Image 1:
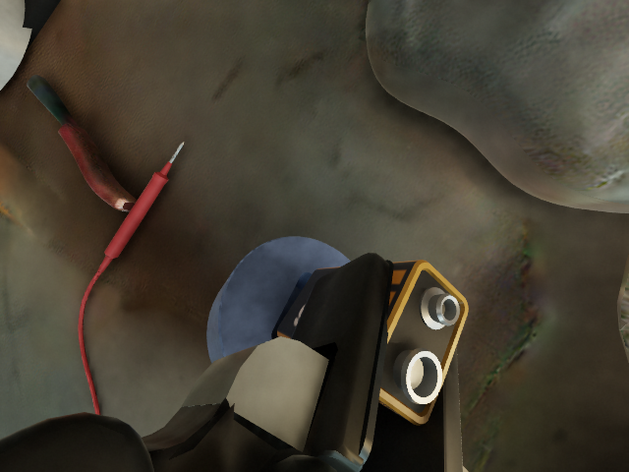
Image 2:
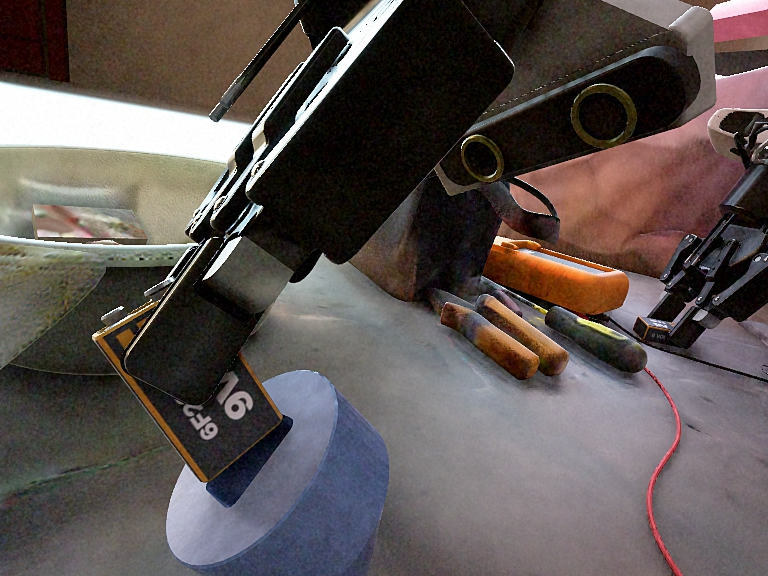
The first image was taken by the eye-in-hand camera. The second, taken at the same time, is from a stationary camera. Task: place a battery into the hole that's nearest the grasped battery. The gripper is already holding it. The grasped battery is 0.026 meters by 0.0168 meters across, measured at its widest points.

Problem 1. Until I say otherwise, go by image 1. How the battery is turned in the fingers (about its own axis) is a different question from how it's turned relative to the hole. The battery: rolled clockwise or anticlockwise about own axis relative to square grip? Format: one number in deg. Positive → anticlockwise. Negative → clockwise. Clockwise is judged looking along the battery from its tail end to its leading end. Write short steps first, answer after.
Across its leading end, its midline runs from (293, 349) to (335, 279)
Square in the fingers, that would run from (292, 348) to (336, 280)
So it's rolled about 2° anticlockwise
Answer: 2
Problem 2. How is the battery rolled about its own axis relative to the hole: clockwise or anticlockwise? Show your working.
Across its leading end, its midline runs from (293, 349) to (335, 279)
Matched to the hole, that would run from (294, 350) to (333, 278)
So it's rolled about 3° clockwise
Answer: clockwise
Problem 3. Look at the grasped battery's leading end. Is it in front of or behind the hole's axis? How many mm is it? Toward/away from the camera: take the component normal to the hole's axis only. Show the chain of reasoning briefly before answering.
Image 1: leading end at (315, 312), hole at (309, 315)
Image 2: leading end at (238, 444), hole at (249, 454)
Let g be the gap along the axis, d the offset away from image 1's camera, and s the offset downward in image 1
s ≈ -0.3 mm
In image 1 it looks 2.0 mm out along the axis: 0.46 g + 0.89 d = 2.0
In image 2 it looks 4.2 mm out along the axis: 0.85 g + 0.33 d + 0.41 s = 4.2
Solving: g = 5.3 mm, d = -0.5 mm
Answer: in front, 0.5 mm
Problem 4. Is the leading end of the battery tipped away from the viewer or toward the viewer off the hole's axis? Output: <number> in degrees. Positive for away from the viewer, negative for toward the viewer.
6
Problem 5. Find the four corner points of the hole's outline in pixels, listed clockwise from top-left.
(303, 268), (344, 295), (316, 369), (267, 340)
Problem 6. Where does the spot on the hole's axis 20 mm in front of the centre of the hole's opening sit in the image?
(340, 303)
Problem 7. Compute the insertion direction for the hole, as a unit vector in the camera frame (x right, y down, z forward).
[-0.44, 0.41, 0.80]
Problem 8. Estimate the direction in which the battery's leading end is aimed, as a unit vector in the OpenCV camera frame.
[-0.44, 0.14, 0.89]
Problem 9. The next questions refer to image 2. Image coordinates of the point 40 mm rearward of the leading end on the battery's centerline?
(154, 324)
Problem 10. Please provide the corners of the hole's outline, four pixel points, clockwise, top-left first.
(266, 406), (297, 420), (229, 511), (202, 486)
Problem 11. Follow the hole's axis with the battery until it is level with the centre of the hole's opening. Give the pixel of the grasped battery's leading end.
(250, 454)
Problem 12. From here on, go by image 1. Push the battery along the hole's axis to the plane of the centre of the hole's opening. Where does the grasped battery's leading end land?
(308, 315)
